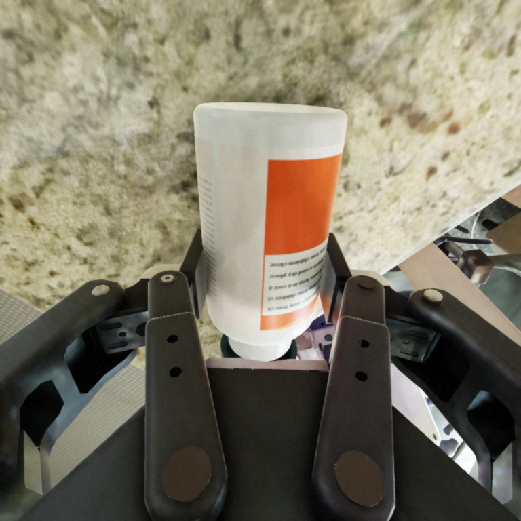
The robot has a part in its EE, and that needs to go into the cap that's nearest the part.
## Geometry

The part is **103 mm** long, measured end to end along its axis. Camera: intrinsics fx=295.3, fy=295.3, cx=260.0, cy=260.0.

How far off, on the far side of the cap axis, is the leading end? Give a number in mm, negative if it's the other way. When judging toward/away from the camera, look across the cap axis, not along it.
-1.0

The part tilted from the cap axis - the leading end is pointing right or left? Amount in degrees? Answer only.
right, 5°
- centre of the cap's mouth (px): (259, 343)
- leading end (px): (259, 336)
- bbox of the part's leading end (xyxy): [228, 315, 291, 361]
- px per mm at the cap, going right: 1.9
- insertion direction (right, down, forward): [-0.12, 0.85, 0.52]
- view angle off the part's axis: 45°
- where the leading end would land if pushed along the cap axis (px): (258, 344)
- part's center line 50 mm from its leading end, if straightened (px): (274, 250)
